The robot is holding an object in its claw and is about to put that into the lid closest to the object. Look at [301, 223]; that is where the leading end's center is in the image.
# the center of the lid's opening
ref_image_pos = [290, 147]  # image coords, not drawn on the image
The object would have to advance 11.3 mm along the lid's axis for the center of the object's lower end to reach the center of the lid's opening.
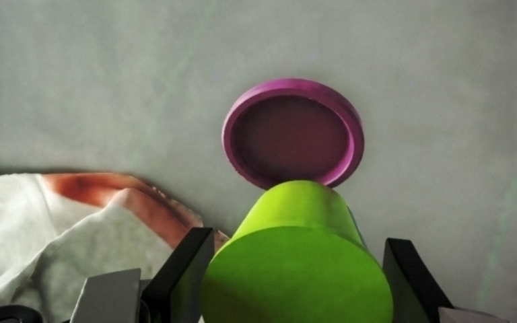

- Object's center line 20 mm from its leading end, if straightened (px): [295, 268]
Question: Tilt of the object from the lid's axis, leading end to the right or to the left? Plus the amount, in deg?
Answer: 2° left
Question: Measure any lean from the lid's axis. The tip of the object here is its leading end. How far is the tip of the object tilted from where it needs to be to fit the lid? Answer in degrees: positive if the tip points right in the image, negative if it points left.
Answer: -2°
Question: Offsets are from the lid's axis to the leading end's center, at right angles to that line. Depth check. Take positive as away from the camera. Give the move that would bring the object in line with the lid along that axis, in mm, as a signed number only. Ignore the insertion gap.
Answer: -26
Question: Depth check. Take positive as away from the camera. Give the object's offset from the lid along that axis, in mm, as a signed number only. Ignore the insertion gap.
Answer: +26
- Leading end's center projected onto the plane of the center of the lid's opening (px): [303, 202]
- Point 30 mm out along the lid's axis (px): [277, 206]
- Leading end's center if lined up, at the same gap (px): [286, 166]
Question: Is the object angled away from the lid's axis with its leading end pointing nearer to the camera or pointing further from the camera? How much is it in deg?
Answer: 21° further
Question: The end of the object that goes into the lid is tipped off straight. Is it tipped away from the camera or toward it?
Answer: away
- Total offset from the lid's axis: 27 mm
